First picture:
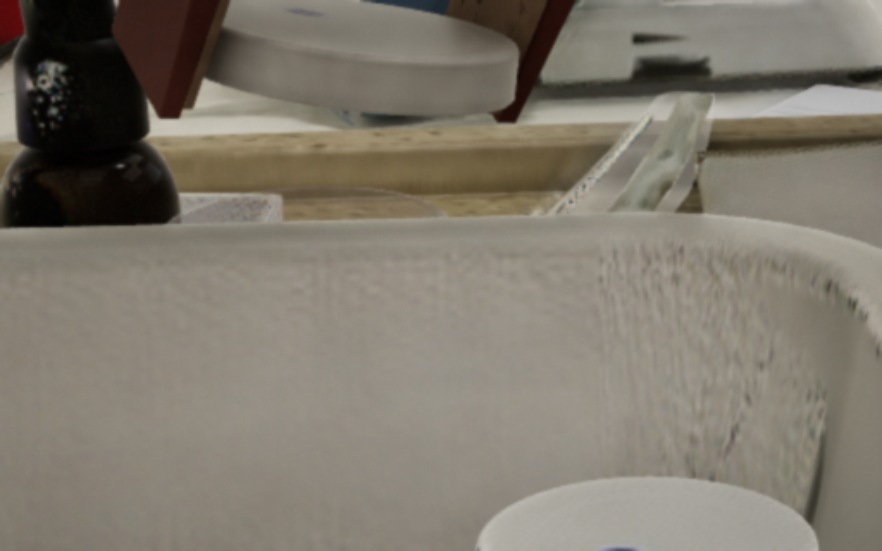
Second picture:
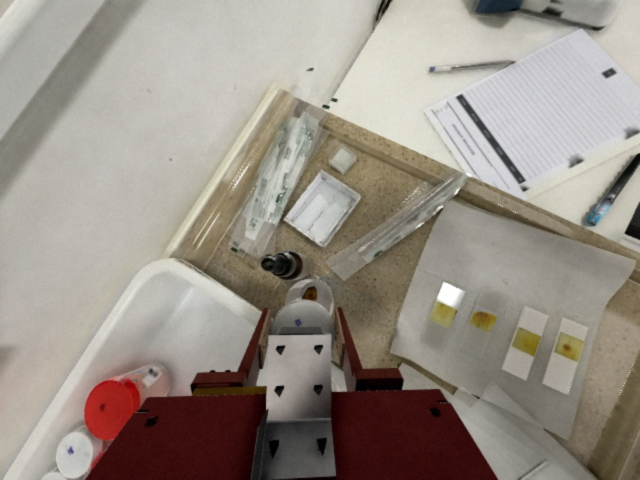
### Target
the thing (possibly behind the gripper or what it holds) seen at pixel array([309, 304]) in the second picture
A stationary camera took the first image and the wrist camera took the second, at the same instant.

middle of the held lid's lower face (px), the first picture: (348, 78)
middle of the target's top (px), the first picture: (305, 227)
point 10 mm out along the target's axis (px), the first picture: (302, 170)
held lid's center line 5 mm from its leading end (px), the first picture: (351, 48)
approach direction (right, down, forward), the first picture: [0.03, 0.95, 0.31]
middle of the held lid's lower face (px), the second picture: (303, 331)
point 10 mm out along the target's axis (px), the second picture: (307, 305)
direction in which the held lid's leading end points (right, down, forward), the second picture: [-0.06, 0.12, 0.99]
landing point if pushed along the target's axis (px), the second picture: (308, 323)
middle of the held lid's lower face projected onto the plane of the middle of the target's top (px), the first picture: (356, 254)
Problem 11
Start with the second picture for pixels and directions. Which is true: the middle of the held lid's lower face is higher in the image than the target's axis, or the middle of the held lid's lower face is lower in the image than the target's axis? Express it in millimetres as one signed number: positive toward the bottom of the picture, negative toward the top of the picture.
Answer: 18.6
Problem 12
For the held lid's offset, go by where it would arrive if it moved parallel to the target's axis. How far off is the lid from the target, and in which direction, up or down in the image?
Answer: 18.6 mm down
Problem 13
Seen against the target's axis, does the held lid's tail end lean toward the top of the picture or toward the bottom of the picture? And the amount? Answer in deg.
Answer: down, 1°
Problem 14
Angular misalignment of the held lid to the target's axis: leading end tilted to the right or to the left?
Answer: left
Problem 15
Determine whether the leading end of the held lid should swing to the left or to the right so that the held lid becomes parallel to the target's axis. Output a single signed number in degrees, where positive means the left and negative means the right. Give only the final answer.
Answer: -10
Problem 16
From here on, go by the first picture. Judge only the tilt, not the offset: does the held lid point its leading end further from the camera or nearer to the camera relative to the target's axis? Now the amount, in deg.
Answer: nearer, 3°
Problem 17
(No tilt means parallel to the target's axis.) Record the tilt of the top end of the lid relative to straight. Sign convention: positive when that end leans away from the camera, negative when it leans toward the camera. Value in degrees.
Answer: 3°
